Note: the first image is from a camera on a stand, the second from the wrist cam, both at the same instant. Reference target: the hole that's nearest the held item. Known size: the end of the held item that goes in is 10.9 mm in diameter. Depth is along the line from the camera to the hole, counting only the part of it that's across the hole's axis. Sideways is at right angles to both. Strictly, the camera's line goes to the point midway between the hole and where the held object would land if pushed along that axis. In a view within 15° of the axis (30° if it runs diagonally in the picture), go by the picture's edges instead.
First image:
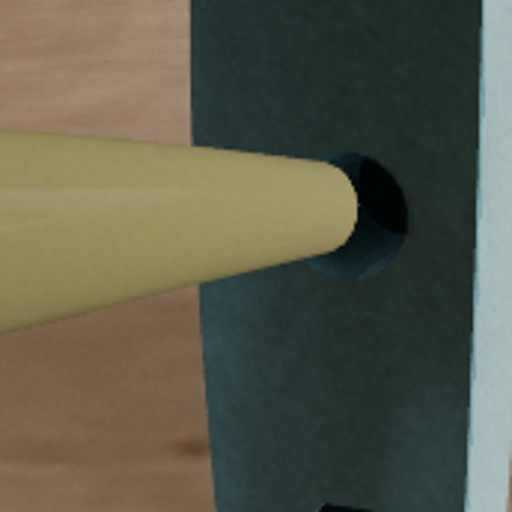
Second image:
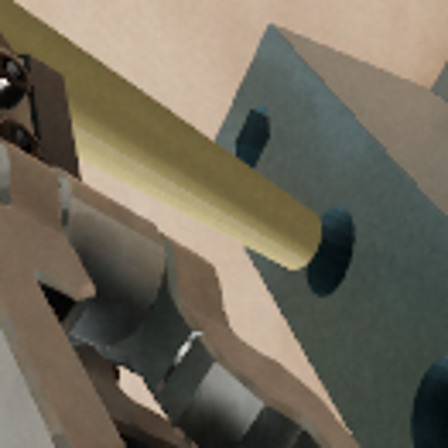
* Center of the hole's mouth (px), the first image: [344, 216]
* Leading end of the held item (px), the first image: [317, 207]
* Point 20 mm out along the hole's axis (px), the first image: [262, 259]
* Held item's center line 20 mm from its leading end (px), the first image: [173, 216]
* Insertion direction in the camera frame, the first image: [0.25, -0.33, 0.91]
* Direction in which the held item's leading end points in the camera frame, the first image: [0.43, -0.18, 0.88]
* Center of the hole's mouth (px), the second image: [329, 250]
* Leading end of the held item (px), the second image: [300, 239]
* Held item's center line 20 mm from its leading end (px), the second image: [199, 178]
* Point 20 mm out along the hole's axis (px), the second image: [211, 205]
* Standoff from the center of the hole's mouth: 6 mm
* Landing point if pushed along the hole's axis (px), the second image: [335, 253]
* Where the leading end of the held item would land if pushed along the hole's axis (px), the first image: [338, 198]
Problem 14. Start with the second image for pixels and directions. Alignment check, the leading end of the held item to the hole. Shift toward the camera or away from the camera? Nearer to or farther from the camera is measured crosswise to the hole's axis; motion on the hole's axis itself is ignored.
Away
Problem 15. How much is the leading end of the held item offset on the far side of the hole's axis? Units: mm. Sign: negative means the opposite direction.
-2
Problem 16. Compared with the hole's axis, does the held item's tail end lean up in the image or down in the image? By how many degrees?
Up, 8°
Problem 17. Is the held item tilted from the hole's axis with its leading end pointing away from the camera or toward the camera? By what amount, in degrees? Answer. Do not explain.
Away, 11°
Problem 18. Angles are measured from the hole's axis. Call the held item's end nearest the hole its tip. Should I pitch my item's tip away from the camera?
No.
